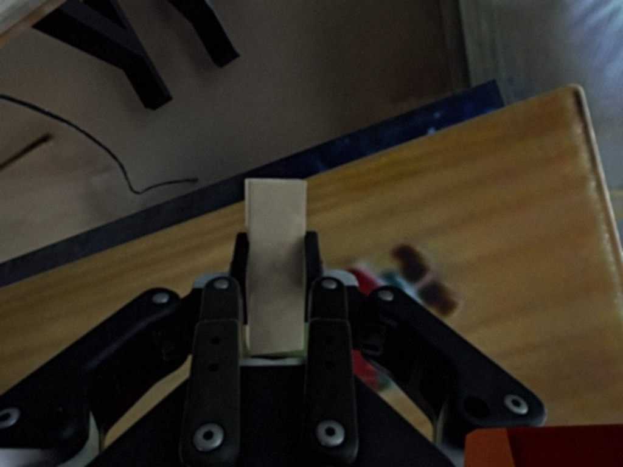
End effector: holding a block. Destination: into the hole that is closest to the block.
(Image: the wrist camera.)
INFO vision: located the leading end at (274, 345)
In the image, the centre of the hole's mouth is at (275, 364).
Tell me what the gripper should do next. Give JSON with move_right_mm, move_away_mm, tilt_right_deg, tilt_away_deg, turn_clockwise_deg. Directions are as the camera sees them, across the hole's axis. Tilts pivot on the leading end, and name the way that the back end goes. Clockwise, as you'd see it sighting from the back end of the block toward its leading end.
{"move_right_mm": 0.3, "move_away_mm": 0.4, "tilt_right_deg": 0, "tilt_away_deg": 2, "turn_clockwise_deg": 18}
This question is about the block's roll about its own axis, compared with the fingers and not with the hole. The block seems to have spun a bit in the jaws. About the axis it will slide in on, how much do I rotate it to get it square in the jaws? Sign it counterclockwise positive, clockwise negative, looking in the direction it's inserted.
-10.9°
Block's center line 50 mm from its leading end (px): (274, 237)
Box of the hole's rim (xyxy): [243, 355, 304, 373]
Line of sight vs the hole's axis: 63.6°
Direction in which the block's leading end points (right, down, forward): [-0.02, 0.99, 0.17]
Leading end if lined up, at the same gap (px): (275, 345)
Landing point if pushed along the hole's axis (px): (274, 364)
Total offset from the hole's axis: 0.5 mm
